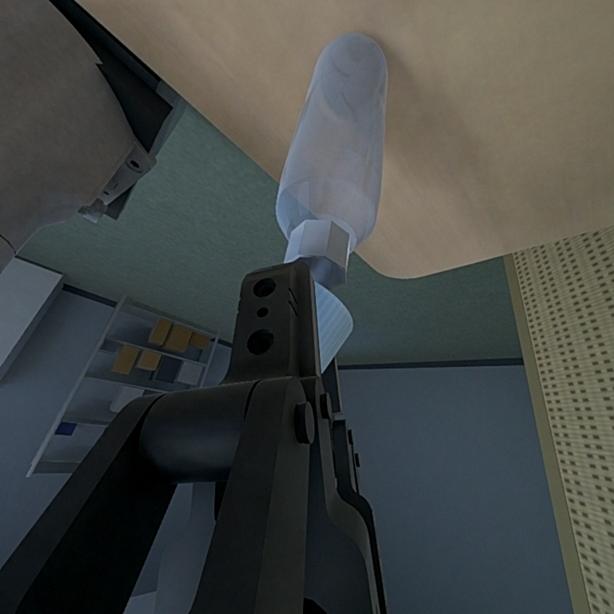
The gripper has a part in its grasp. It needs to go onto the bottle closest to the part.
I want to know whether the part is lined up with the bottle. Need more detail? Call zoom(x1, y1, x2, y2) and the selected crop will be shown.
zoom(210, 160, 380, 330)
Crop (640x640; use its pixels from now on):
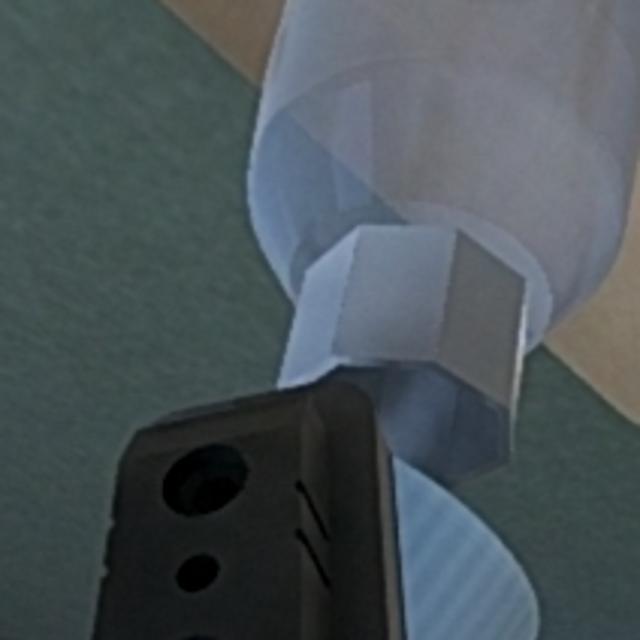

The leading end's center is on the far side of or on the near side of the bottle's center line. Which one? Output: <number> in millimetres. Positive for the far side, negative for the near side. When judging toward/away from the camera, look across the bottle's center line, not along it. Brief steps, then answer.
Leading end at (396, 542), bottle at (394, 429)
Gap along the axis ≈ 17.4 mm
Pushed straight on, it lands at (420, 402)
Its miss has a component of 31.0 px to the near side
Scale that way ≈ 4.87 px/mm
Offset = 31.0 / 4.87 = 6.4 mm
Final answer: -6.4

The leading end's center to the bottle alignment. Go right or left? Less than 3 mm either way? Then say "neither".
neither
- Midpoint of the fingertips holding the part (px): (323, 598)
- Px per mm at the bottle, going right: 8.6
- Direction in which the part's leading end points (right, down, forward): [0.56, -0.75, 0.35]
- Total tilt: 25 deg
